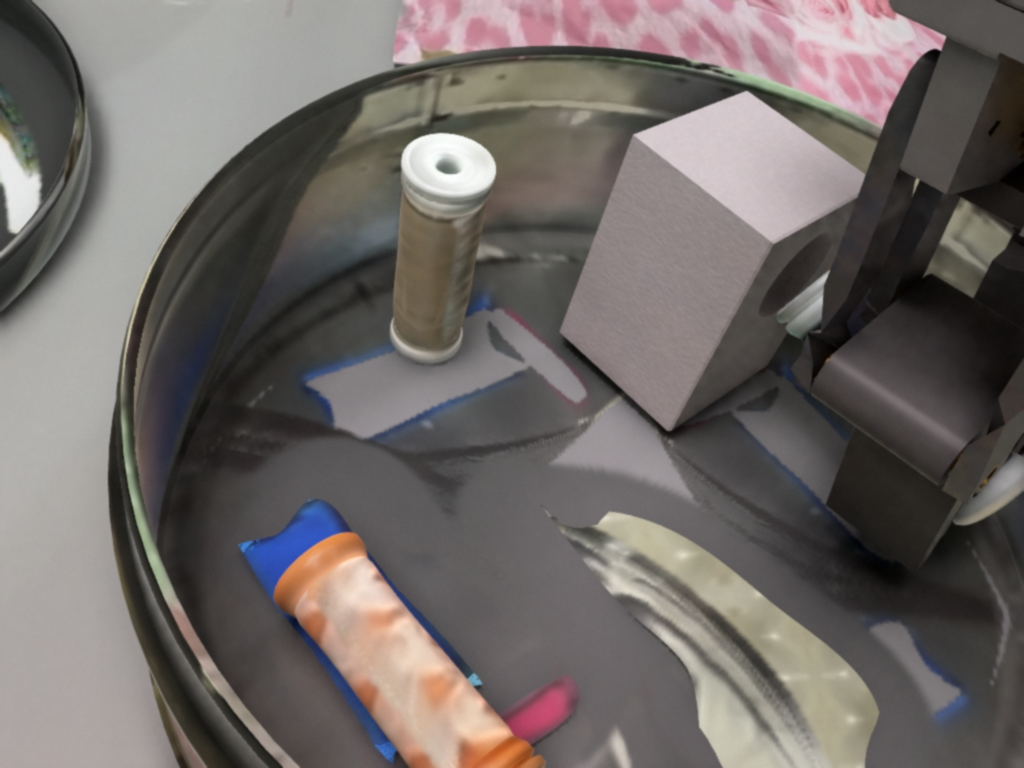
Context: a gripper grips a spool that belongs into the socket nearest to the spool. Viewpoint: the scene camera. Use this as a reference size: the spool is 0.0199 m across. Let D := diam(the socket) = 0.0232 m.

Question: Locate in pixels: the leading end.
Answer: (811, 286)

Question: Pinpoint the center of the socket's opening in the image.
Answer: (796, 275)

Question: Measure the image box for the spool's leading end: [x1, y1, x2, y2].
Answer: [774, 255, 848, 316]

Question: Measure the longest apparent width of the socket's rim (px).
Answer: 110 px

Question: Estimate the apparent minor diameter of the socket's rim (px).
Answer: 27 px

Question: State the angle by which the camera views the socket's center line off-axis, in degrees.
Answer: 76 degrees

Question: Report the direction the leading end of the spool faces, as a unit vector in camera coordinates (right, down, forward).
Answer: [-0.62, -0.77, 0.14]

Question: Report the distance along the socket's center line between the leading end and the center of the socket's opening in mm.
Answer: 4.1 mm

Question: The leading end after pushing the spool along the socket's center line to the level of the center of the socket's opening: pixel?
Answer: (796, 275)

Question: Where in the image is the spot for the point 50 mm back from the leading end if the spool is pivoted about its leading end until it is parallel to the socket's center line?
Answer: (1007, 440)

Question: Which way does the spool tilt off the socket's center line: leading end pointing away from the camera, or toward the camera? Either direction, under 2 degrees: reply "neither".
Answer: Toward

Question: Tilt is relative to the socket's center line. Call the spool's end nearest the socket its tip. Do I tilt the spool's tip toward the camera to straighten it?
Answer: No.

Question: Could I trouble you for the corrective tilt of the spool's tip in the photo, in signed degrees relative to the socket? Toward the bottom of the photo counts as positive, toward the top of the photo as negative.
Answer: +11°

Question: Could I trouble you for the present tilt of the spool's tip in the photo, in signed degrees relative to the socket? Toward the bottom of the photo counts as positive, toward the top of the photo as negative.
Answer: -11°

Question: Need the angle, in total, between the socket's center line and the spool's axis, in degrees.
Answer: 16 degrees
